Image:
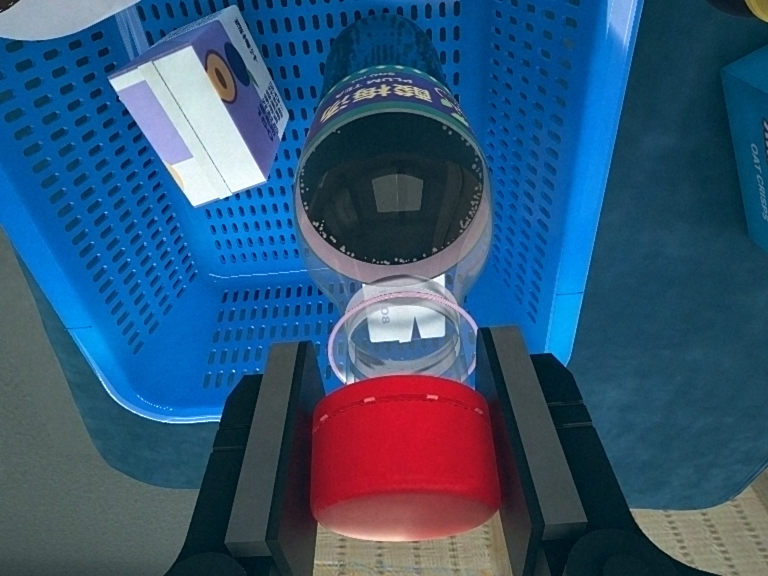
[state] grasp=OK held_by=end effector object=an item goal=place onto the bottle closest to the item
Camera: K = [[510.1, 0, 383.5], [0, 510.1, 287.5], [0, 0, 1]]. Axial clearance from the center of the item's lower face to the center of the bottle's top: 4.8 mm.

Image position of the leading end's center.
(400,417)
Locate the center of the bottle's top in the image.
(409,415)
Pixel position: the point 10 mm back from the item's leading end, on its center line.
(403,474)
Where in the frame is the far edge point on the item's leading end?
(403,450)
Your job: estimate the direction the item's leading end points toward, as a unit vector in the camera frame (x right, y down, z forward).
[-0.03, -0.78, 0.63]
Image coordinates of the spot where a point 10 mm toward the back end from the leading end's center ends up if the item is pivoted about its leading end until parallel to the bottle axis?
(404,468)
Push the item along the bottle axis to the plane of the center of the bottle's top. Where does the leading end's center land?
(399,395)
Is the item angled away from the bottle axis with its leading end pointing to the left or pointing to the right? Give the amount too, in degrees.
0.7° right
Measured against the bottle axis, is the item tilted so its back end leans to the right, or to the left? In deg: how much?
0.7° left
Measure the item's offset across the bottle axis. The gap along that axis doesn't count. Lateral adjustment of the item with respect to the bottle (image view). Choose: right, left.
Right
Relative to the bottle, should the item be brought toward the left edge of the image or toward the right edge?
It should be brought toward the right edge.
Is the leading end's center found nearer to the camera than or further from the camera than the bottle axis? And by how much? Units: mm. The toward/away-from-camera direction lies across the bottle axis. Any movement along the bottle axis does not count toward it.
5.8 mm nearer
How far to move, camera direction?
5.8 mm away from the camera.
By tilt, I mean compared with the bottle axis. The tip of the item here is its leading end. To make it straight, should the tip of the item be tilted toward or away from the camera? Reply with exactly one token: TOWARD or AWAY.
AWAY
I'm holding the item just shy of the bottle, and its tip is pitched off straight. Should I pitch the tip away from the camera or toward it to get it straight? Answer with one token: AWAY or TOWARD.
AWAY
